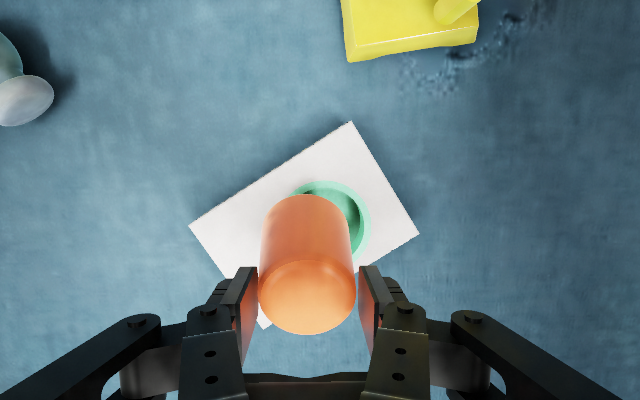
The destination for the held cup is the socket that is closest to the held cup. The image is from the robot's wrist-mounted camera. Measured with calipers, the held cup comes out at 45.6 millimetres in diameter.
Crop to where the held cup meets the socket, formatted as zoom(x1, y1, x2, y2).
zoom(230, 140, 420, 330)
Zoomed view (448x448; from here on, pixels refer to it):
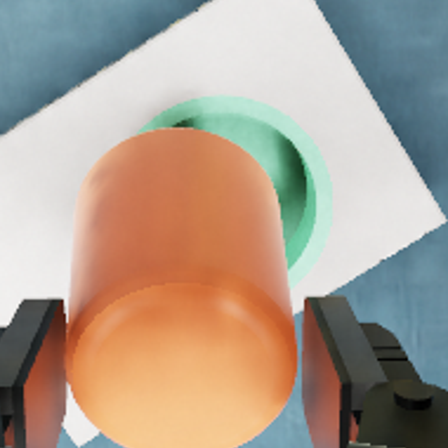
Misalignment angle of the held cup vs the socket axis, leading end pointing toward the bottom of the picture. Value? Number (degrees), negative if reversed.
-14.9
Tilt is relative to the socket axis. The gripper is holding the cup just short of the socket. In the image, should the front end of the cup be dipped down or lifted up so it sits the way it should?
down
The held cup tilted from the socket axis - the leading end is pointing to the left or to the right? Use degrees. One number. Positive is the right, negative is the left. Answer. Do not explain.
0.3
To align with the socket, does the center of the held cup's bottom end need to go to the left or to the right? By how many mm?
10.6 mm right
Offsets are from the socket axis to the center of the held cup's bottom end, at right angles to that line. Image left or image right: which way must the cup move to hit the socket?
Image right
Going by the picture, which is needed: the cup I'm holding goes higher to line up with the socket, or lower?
lower
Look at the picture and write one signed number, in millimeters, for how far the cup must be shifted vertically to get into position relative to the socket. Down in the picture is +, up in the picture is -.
+1.1 mm
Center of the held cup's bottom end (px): (177, 220)
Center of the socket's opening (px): (221, 207)
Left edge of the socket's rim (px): (125, 207)
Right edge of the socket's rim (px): (316, 206)
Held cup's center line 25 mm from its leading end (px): (176, 283)
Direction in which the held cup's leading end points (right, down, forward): [-0.03, -0.41, 0.91]
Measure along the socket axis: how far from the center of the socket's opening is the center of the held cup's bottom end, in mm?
Can't tell exactly from nearly end-on: about 7 to 29 mm. A side view would settle it.
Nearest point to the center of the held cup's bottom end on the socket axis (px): (224, 225)
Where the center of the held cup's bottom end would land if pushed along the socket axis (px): (177, 202)
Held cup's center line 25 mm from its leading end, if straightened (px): (176, 253)
